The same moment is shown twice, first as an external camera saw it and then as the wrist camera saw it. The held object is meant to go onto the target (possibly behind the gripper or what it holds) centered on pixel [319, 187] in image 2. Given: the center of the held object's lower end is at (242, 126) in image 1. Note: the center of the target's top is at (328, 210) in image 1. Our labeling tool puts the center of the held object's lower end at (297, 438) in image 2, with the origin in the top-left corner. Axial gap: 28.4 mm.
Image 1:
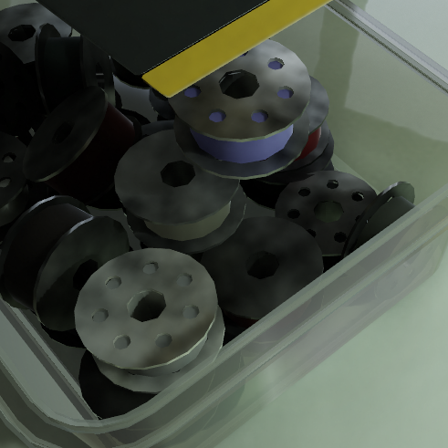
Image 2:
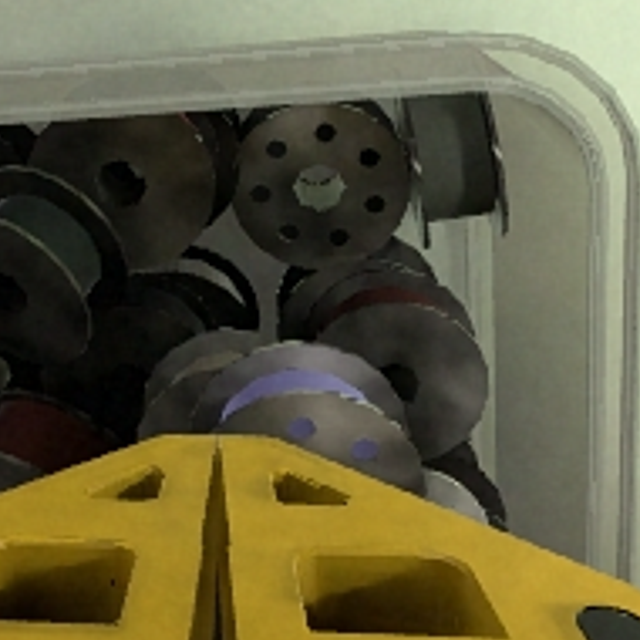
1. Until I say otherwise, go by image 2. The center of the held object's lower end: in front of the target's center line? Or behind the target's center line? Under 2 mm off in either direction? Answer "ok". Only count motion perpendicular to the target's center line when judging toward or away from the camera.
behind
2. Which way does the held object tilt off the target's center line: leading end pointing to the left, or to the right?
left
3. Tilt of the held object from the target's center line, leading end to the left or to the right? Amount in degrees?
4 degrees left
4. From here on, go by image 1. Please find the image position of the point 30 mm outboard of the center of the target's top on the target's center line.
(327, 90)
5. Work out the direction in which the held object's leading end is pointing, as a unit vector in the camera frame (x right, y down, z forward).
[-0.08, 0.48, 0.87]
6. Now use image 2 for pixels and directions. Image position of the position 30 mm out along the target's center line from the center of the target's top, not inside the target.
(331, 313)
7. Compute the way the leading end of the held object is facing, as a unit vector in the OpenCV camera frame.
[0.04, -0.29, 0.96]
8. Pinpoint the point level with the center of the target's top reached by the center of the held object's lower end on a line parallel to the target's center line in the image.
(293, 298)
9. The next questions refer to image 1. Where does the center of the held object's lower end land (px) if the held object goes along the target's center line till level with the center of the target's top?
(258, 236)
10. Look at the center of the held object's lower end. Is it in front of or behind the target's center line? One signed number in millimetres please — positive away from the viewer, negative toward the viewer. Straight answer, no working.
-5.2
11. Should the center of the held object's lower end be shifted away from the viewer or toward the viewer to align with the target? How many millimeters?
5.2 mm away
